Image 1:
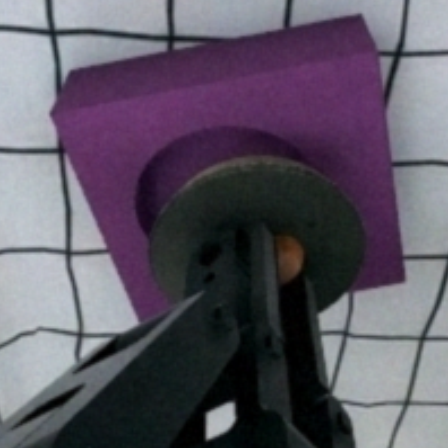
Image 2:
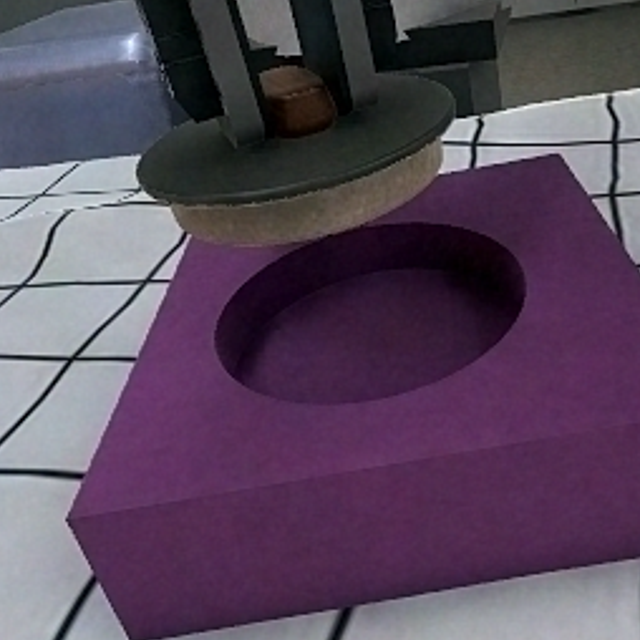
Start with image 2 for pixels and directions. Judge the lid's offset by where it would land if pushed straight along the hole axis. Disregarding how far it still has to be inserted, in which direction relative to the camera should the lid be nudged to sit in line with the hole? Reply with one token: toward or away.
toward

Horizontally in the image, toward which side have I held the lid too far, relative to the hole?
The left.

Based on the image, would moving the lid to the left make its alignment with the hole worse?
Yes

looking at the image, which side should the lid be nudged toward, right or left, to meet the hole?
right
